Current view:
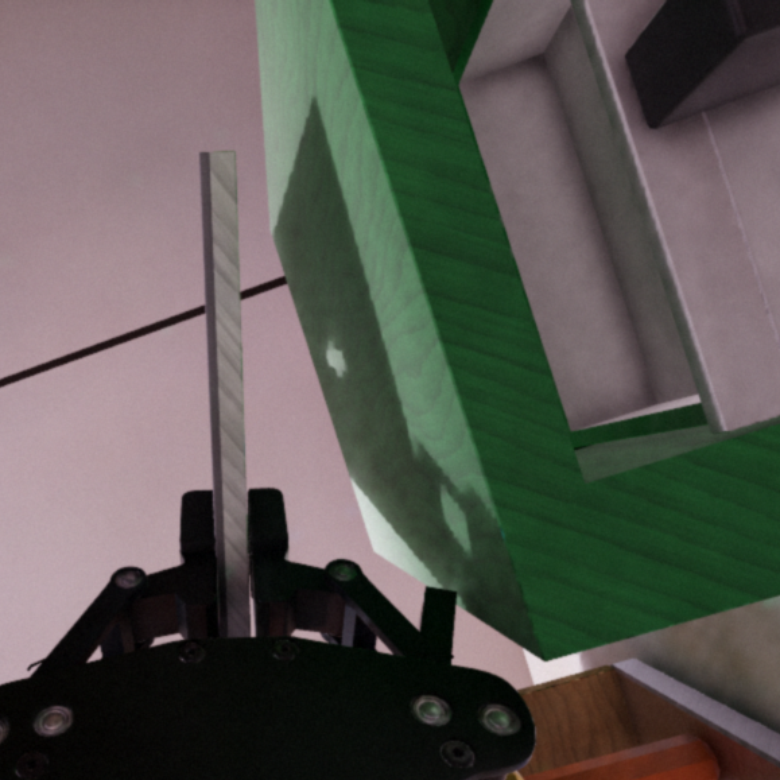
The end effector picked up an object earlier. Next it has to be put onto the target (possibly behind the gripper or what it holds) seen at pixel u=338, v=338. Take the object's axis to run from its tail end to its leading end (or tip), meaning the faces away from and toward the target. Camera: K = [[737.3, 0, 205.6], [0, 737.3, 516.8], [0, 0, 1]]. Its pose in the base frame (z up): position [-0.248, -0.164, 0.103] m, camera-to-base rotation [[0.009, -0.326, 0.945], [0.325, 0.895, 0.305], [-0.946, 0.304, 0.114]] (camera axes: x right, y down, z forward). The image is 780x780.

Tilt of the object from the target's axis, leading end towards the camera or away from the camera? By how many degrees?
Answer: away, 2 deg
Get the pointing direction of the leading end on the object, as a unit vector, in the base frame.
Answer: [-0.01, 0.28, -0.96]
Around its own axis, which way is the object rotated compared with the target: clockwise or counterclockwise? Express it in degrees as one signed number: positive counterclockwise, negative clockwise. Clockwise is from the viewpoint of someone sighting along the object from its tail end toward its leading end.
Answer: -12
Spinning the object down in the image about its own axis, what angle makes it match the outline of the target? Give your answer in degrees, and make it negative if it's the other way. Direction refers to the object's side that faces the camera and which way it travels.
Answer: -12
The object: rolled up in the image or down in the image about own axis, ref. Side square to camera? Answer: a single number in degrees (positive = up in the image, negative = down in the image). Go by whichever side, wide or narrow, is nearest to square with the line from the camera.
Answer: -4
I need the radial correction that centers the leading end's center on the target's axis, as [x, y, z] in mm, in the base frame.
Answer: [-17.7, -13.4, 0.0]
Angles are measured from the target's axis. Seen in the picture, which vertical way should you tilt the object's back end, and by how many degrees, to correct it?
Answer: Down, 16°
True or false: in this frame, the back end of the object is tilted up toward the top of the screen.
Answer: True
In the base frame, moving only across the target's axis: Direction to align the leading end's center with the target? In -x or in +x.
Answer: -x
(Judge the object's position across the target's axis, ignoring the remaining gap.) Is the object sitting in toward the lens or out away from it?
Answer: out
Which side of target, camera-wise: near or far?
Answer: Far.
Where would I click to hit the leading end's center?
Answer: (236, 409)
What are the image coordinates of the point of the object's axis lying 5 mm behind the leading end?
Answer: (221, 410)
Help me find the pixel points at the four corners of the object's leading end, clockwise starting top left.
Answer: (235, 149), (252, 688), (236, 517), (228, 263)
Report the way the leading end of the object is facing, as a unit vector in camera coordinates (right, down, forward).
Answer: [1.00, -0.04, -0.03]
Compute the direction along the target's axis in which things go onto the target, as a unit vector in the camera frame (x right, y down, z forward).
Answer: [0.95, -0.30, -0.11]
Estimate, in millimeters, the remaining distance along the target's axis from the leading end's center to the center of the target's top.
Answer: 34.8 mm
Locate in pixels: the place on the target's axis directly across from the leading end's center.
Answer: (224, 377)
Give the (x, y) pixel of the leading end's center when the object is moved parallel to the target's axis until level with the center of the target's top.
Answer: (341, 374)
